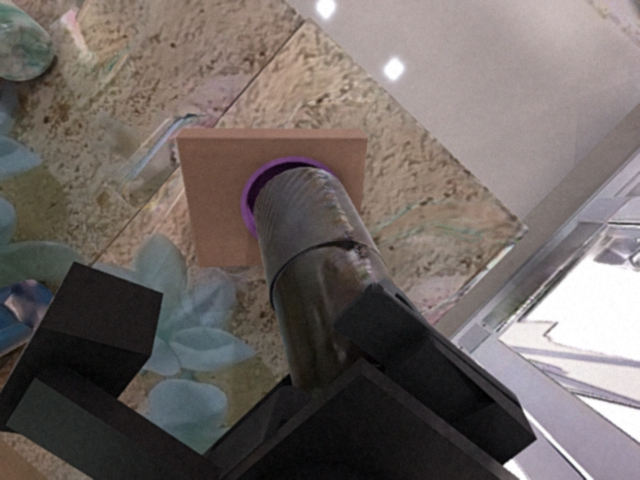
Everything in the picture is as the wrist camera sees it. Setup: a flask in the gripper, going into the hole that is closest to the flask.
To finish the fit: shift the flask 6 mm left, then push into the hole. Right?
Not yet. Swing the flask's back end 6° left and 7° closer to the camera, pivoting on its leading end. Then make that move, and guide it straight in.
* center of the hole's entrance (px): (294, 207)
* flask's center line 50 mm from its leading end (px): (315, 246)
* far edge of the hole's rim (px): (300, 246)
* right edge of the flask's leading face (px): (347, 201)
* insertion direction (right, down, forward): [-0.12, -0.52, 0.85]
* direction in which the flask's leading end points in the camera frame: [-0.23, -0.59, 0.77]
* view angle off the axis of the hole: 26°
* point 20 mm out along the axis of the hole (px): (295, 218)
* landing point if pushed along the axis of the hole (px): (301, 206)
